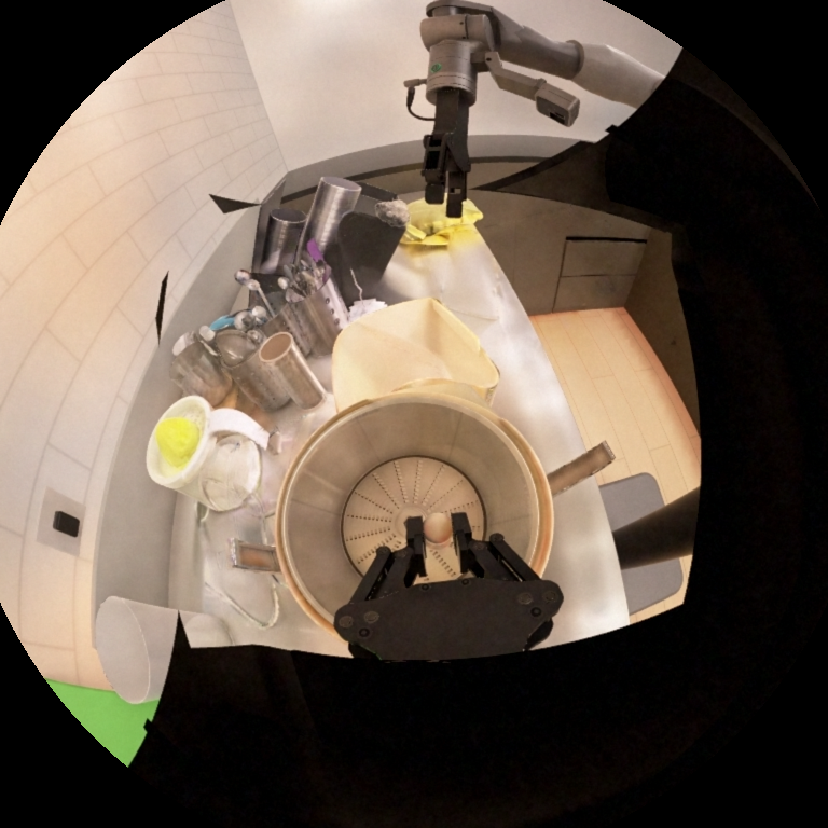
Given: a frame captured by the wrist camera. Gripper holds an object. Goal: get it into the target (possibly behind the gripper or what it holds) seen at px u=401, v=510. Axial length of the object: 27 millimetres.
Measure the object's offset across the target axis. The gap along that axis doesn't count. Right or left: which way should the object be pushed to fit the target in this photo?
It should be pushed to the left.

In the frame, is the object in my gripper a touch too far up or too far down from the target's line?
down

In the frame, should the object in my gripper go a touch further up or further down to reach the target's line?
up

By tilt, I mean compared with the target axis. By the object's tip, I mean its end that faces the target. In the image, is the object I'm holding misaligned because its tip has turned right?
No
